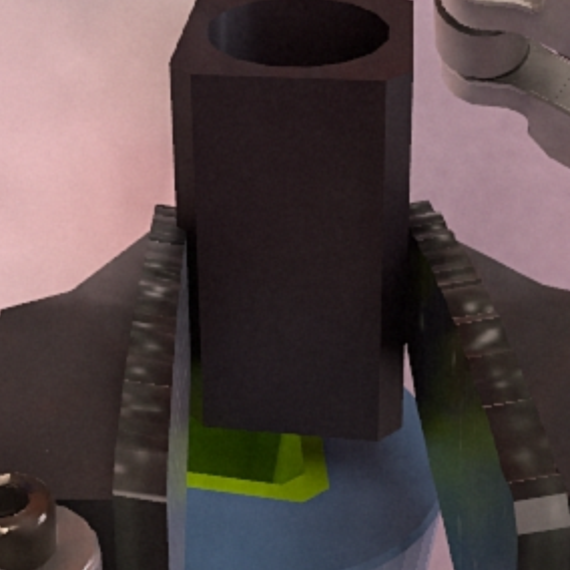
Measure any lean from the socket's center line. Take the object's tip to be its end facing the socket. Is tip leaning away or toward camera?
away
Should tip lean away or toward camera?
toward
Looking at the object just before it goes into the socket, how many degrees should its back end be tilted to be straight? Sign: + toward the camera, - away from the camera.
-7.8°
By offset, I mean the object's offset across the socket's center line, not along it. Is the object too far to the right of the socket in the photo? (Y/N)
Y
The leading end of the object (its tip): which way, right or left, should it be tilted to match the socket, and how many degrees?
Left, 9.2°
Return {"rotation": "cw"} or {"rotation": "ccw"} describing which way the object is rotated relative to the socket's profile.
{"rotation": "cw"}
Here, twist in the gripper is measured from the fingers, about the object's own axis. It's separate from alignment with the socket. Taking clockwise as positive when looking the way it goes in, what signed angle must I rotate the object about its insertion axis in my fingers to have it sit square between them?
-8.1°
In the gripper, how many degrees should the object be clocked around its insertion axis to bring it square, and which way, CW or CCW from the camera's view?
8.1° CCW
